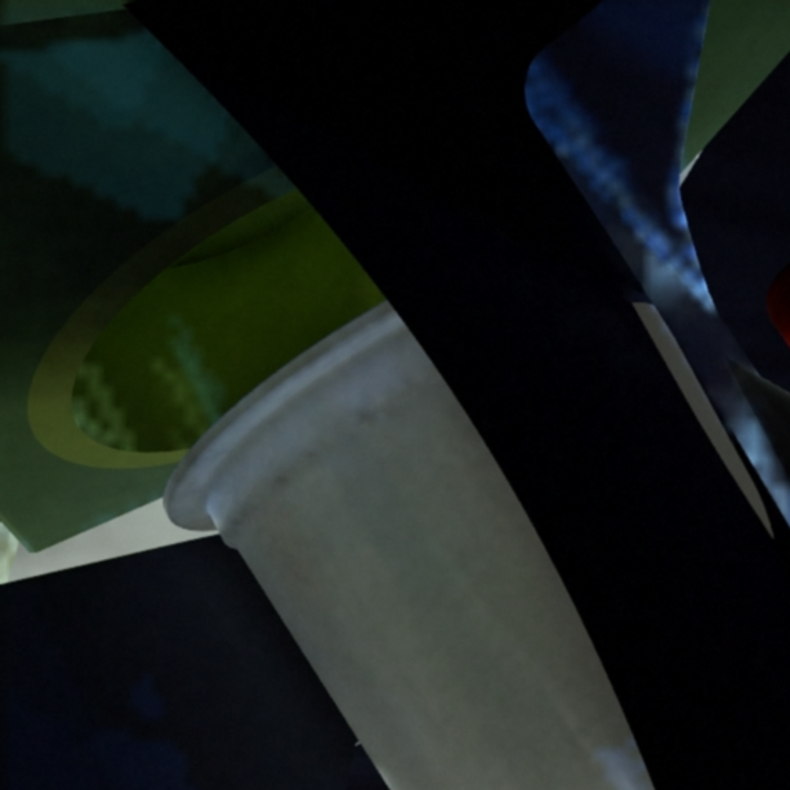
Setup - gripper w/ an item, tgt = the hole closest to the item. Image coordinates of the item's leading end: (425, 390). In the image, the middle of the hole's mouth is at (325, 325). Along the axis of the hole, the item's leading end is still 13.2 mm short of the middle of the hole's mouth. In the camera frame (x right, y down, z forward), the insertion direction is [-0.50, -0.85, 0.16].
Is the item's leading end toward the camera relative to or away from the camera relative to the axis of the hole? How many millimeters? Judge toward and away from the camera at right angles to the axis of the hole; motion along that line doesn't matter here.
6.4 mm toward

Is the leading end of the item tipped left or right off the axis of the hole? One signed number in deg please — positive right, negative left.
0
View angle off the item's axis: 76 deg
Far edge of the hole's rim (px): (365, 381)
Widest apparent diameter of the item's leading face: 569 px
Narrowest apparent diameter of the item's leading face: 144 px

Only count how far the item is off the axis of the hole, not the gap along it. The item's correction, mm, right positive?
-5.3 mm

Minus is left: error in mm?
5.3 mm
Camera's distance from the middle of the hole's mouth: 7.9 cm
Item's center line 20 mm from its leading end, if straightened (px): (534, 576)

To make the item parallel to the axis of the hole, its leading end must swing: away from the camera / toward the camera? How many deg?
0 deg
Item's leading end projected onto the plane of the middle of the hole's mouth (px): (358, 278)
